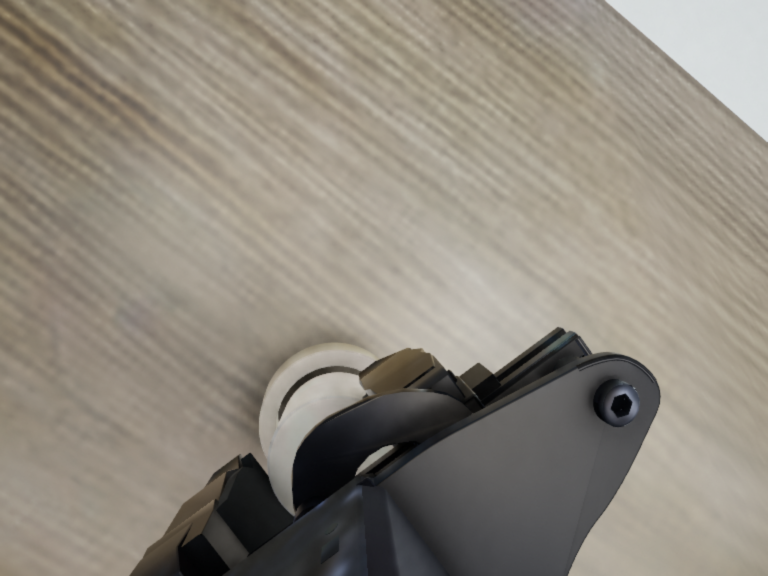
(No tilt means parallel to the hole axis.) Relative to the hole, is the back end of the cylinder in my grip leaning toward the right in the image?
No
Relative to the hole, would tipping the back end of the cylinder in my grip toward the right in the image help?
Yes
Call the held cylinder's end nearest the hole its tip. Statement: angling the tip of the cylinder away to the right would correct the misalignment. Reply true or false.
false
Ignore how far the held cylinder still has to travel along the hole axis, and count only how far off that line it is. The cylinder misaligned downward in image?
No
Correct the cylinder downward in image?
Yes
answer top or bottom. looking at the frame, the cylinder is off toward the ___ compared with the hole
top
